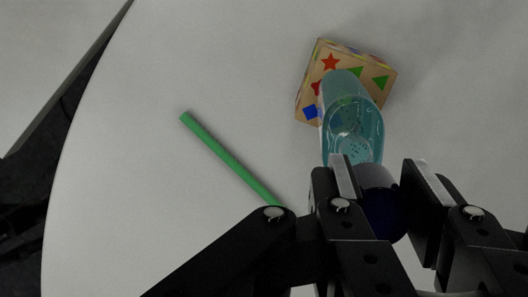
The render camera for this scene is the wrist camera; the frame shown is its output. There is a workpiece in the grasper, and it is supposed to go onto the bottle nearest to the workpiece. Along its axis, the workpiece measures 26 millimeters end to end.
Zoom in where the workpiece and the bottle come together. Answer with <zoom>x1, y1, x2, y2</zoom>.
<zoom>270, 70, 450, 250</zoom>
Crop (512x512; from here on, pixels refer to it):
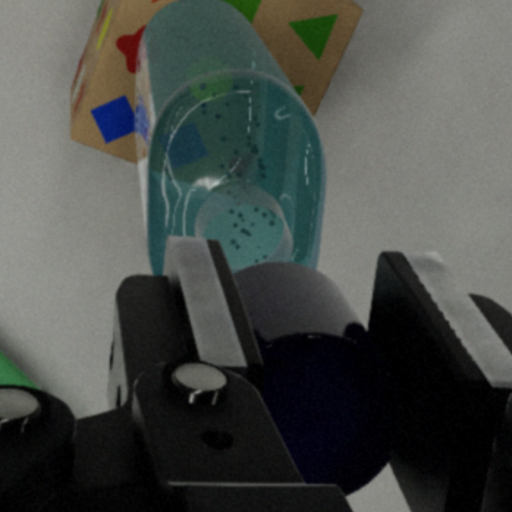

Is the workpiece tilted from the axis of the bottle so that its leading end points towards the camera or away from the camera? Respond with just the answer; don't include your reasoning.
Away

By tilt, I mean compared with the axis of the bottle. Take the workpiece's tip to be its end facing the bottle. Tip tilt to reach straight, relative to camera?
1.9° toward the camera.

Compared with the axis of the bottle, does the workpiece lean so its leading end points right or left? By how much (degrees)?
Left, 1.4°
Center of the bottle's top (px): [241, 227]
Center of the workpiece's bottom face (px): [274, 336]
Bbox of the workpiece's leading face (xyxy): [193, 261, 356, 408]
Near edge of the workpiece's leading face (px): [252, 264]
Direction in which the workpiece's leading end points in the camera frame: [0.08, -0.31, 0.95]
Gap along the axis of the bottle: 43 mm
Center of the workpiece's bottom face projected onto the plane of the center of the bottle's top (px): [241, 228]
